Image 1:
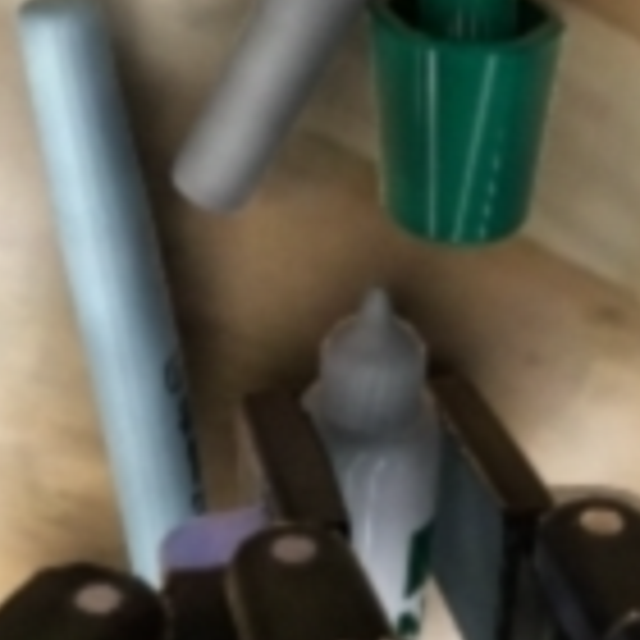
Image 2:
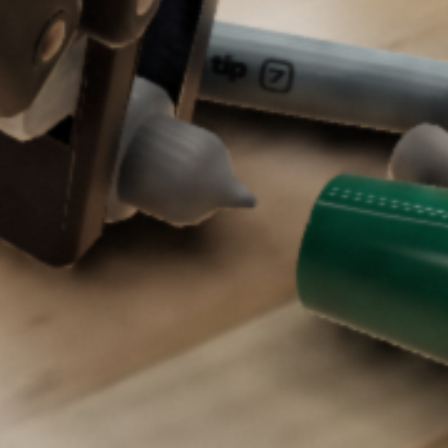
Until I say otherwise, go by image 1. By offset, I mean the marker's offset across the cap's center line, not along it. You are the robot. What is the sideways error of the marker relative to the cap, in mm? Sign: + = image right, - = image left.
-7.6 mm
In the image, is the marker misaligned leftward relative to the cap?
Yes
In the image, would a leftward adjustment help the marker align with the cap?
No
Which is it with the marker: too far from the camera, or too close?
Too far from the camera, 1.8 mm.
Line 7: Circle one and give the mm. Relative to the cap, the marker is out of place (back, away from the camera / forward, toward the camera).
Back, away from the camera, 1.8 mm
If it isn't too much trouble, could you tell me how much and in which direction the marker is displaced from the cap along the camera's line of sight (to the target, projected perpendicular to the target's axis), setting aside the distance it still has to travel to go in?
1.8 mm away from the camera
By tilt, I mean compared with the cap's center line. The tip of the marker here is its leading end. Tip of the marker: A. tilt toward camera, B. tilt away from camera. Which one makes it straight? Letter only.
A
